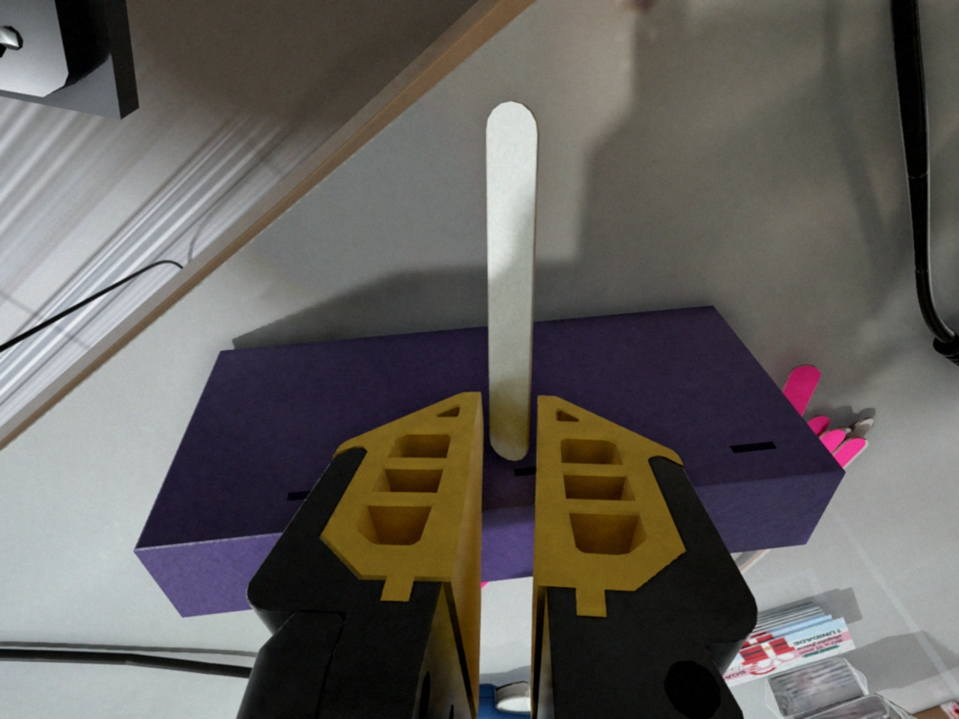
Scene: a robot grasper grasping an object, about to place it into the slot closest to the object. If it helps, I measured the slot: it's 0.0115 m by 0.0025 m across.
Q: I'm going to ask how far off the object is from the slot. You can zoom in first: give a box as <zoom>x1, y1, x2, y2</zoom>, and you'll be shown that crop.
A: <zoom>430, 340, 580, 490</zoom>
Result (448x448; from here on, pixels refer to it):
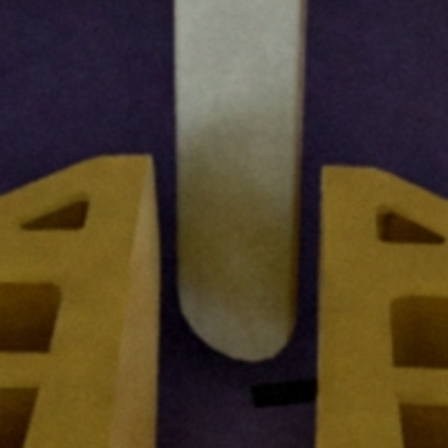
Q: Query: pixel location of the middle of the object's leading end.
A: (235, 353)
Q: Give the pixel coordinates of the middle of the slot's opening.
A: (319, 389)
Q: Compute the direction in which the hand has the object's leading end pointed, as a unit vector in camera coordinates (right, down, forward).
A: [0.02, 0.86, 0.51]
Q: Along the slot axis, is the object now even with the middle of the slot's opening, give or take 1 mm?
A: No
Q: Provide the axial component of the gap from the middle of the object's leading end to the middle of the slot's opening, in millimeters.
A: 3.9 mm
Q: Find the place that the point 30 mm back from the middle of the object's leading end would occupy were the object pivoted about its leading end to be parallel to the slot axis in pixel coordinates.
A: (232, 73)
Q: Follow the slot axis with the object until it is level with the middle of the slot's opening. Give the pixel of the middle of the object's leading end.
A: (236, 385)
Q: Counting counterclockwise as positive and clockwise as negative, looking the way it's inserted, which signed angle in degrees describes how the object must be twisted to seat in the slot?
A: 34°
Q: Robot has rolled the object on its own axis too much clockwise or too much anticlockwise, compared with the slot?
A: clockwise
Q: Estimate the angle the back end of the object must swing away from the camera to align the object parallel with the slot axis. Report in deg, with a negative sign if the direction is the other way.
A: -8
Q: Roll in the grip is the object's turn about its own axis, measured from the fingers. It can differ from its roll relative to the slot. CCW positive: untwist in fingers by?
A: +24°
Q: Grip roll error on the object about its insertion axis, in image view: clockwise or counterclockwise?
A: clockwise
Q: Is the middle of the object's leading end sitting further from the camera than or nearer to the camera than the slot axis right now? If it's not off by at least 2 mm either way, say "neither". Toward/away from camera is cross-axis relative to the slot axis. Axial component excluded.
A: neither
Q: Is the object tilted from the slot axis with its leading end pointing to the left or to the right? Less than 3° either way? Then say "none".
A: none
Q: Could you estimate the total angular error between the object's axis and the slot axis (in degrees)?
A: 8°
